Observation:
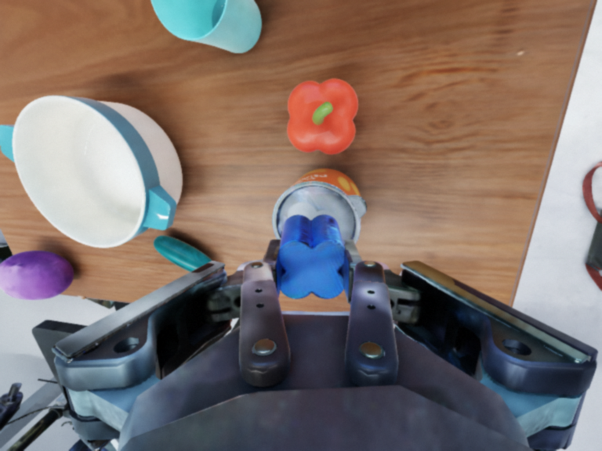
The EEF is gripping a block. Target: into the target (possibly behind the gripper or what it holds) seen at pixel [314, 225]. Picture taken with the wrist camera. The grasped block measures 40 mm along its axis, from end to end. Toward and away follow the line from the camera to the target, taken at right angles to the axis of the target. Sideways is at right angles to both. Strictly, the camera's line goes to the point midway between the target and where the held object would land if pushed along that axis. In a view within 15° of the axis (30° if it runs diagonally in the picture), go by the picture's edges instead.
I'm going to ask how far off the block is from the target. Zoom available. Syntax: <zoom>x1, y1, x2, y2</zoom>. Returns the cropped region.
<zoom>240, 140, 400, 300</zoom>
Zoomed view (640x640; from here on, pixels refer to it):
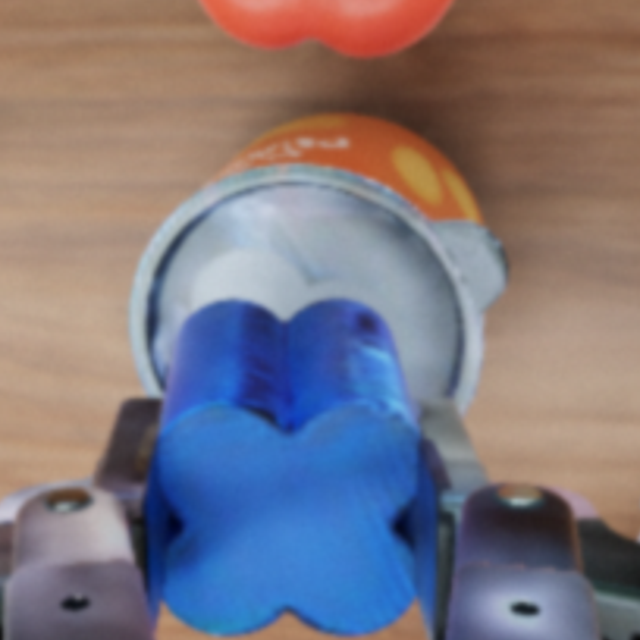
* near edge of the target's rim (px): (366, 200)
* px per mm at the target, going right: 5.6
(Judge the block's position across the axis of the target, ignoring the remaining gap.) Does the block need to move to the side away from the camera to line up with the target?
No
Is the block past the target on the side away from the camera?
Yes
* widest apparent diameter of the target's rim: 320 px
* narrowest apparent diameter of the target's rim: 291 px
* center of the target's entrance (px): (299, 342)
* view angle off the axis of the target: 23.6°
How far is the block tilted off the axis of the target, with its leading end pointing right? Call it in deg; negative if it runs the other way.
-11.1
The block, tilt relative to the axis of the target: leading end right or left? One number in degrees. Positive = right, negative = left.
-11.1
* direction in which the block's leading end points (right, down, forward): [0.02, -0.38, 0.92]
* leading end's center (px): (283, 399)
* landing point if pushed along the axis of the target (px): (299, 366)
